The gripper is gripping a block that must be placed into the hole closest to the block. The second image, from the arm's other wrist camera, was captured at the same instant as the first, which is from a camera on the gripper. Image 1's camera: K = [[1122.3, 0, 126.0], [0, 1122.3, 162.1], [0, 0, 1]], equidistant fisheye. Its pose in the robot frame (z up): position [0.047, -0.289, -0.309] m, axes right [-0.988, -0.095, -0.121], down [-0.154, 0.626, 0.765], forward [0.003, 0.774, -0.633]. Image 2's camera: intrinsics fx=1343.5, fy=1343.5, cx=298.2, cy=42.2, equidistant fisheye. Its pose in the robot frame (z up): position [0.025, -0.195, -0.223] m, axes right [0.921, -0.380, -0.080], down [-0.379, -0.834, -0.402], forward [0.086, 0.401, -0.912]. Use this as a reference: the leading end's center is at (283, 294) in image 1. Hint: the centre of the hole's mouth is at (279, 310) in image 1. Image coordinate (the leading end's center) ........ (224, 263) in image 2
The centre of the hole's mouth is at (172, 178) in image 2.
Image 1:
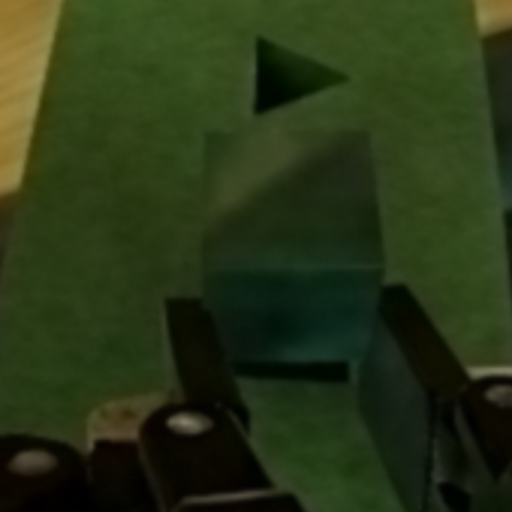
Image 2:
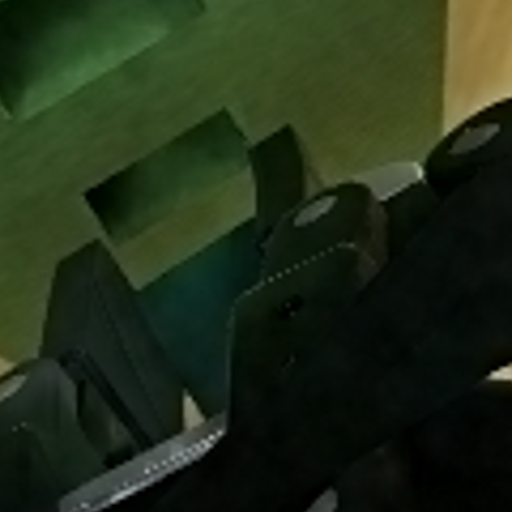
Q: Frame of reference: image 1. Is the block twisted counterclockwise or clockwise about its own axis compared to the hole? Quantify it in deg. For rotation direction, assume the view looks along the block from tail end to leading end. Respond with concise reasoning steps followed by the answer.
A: Across its leading end, its midline runs from (204, 295) to (361, 294)
Matched to the hole, that would run from (204, 290) to (361, 298)
So it's rolled about 4° counterclockwise
So: counterclockwise, 4°
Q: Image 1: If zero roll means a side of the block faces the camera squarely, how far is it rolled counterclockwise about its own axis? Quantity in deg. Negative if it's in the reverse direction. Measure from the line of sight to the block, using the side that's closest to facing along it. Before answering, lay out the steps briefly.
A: Across its leading end, its midline runs from (204, 295) to (361, 294)
Square to the camera, that would run from (204, 289) to (361, 300)
So it's rolled about 6° counterclockwise
So: 6
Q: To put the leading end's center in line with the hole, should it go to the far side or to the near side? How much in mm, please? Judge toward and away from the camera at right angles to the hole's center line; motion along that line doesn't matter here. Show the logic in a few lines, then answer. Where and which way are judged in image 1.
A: Image 1: leading end at (283, 294), hole at (279, 310)
Image 2: leading end at (224, 263), hole at (172, 178)
Let g be the gap along the axis, d the offset away from image 1's camera, and s the offset to the right in image 1
s ≈ 0.5 mm
In image 1 it looks 2.6 mm out along the axis: 0.54 g + 0.84 d = 2.6
In image 2 it looks 14.2 mm out along the axis: 0.94 g + 0.35 d - 0.02 s = 14.2
Solving: g = 18.4 mm, d = -8.7 mm
So: far side, 8.7 mm
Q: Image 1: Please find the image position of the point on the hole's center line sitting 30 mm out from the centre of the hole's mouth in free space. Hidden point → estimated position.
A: (287, 207)
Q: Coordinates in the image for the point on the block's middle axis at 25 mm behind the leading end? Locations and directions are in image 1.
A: (290, 196)
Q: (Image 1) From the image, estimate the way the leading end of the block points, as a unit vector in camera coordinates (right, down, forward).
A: [0.07, 0.65, 0.76]
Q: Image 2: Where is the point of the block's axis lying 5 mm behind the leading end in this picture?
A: (243, 292)
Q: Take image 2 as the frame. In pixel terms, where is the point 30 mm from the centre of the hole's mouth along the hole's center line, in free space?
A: (274, 341)
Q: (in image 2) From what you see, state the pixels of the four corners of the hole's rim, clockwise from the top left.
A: (73, 199), (238, 99), (259, 160), (114, 248)
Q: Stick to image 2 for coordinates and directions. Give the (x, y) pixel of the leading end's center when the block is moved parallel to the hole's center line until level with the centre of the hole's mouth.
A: (161, 161)
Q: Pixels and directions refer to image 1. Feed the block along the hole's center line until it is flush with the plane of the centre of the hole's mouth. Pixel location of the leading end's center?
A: (278, 353)
